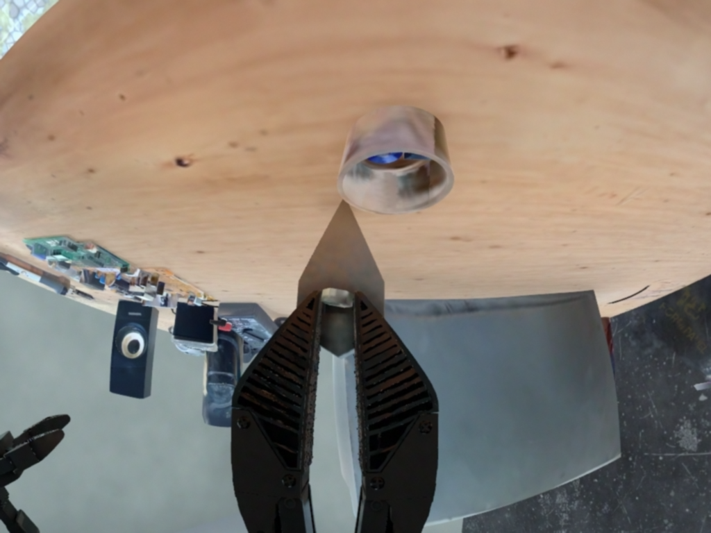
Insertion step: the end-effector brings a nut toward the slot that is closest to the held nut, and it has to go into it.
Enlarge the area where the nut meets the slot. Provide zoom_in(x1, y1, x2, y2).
zoom_in(290, 260, 390, 360)
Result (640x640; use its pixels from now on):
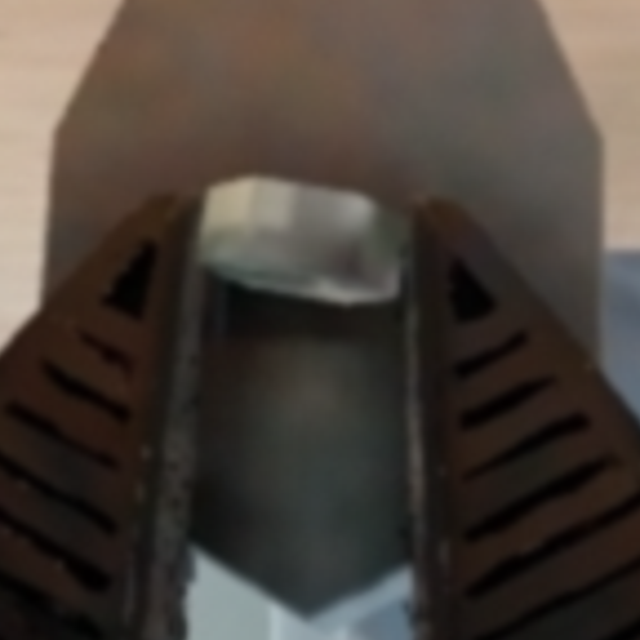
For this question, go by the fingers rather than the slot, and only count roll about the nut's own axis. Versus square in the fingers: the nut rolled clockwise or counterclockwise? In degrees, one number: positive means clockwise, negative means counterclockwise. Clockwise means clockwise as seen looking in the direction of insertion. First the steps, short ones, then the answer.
Across its leading end, its midline runs from (243, 247) to (365, 268)
Square in the fingers, that would run from (242, 257) to (366, 259)
So it's rolled about 9° clockwise
Final answer: +9
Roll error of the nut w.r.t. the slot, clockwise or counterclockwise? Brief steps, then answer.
Across its leading end, its midline runs from (243, 247) to (365, 268)
Matched to the slot, that would run from (242, 256) to (366, 260)
So it's rolled about 8° clockwise
Final answer: Clockwise
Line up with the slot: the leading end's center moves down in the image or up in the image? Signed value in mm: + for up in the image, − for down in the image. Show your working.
Leading end at (304, 258), slot at (318, 292)
Gap along the axis ≈ 8.7 mm
Pushed straight in, it lands at (314, 287)
Its miss has a component of 4.8 px up in the image
Scale that way ≈ 13.83 px/mm
Offset = 4.8 / 13.83 = 0.3 mm
Final answer: -0.3
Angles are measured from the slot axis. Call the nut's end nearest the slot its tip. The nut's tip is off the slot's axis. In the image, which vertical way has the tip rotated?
Up
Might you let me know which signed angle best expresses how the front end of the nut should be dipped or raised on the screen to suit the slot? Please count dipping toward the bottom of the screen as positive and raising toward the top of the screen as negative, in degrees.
+3°
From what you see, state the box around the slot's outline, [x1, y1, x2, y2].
[211, 242, 425, 342]
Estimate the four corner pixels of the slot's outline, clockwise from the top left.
(216, 242), (425, 246), (423, 342), (211, 337)
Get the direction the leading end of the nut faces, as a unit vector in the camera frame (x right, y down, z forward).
[-0.03, 0.29, 0.96]
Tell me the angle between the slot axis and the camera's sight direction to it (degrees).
13°
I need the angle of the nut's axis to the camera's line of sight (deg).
10°
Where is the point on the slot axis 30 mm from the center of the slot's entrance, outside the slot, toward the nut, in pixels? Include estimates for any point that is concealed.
(276, 175)
